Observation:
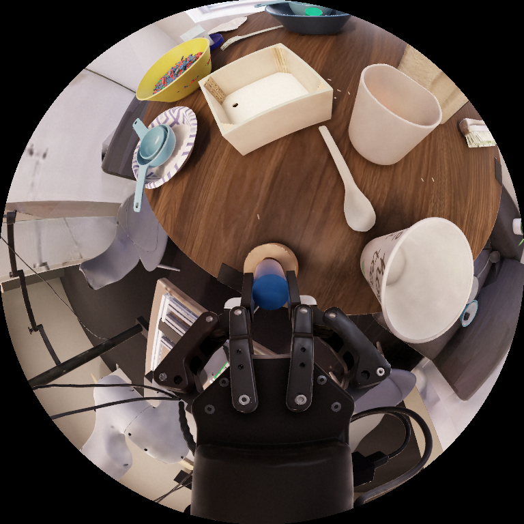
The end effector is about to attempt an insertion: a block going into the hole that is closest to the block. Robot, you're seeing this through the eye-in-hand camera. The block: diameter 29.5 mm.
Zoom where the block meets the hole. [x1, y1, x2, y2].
[200, 220, 300, 320]
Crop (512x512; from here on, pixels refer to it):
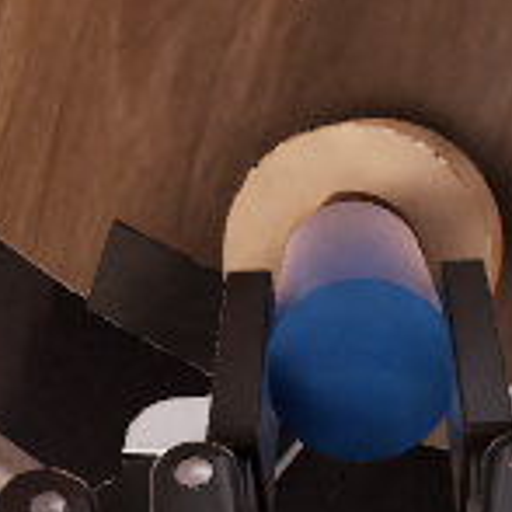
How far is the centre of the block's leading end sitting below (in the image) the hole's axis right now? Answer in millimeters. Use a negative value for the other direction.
-0.1
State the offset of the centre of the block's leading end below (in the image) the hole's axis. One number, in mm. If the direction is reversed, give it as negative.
-0.1
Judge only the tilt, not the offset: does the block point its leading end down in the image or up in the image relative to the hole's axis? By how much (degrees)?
4 deg up
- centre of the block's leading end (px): (352, 269)
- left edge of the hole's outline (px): (282, 259)
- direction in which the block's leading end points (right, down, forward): [0.01, -0.21, 0.98]
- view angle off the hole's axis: 18 deg
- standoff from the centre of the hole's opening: 6.4 mm
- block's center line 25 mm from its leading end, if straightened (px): (320, 296)
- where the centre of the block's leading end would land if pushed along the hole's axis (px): (359, 263)
